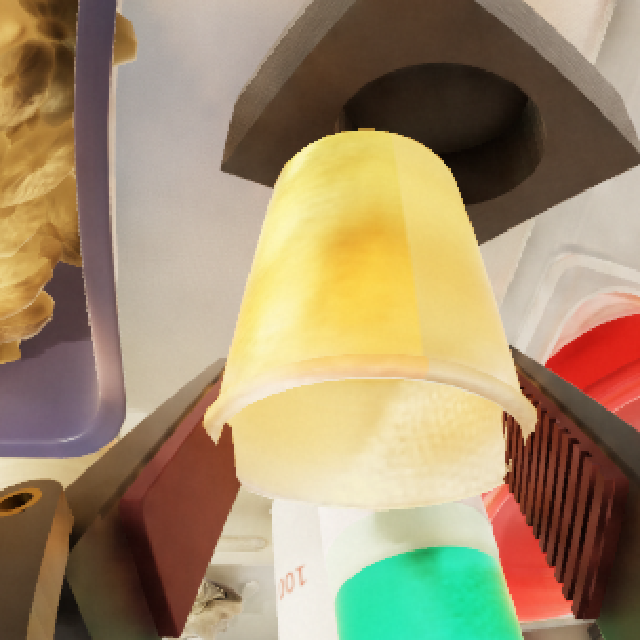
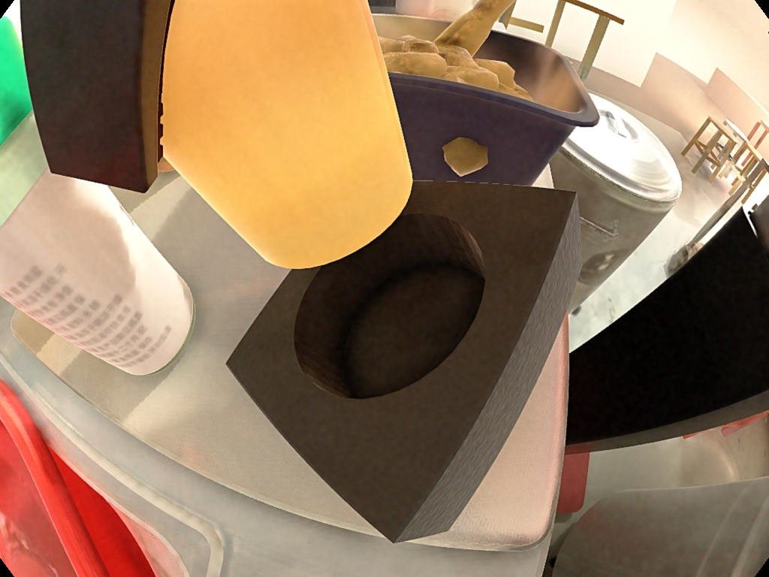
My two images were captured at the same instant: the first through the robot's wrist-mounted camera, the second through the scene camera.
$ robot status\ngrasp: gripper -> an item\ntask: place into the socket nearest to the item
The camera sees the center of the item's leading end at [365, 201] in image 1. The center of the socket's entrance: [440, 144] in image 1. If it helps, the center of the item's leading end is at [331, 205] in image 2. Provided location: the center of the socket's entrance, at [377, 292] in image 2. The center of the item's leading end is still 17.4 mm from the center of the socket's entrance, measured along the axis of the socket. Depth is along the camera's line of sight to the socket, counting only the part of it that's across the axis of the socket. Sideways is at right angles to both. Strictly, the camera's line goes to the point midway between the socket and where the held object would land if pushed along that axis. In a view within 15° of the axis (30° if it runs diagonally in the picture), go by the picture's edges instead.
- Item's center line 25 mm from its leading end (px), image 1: [367, 270]
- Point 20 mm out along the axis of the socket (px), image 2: [330, 241]
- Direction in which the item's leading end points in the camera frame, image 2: [0.32, 0.58, 0.75]
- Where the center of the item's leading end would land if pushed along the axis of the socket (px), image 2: [365, 246]
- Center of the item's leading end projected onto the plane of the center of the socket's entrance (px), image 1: [366, 154]
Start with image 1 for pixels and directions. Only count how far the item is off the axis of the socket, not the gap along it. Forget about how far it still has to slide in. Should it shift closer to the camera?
Yes
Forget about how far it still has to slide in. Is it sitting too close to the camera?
No
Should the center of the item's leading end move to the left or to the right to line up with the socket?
Right
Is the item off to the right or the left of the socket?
It's off to the left.
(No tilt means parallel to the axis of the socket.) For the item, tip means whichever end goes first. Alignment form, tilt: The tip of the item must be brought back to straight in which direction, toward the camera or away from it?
The tip must be brought back 10.4° toward the camera.
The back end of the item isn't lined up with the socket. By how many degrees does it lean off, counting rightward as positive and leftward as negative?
+2.3°
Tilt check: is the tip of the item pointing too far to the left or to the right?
left
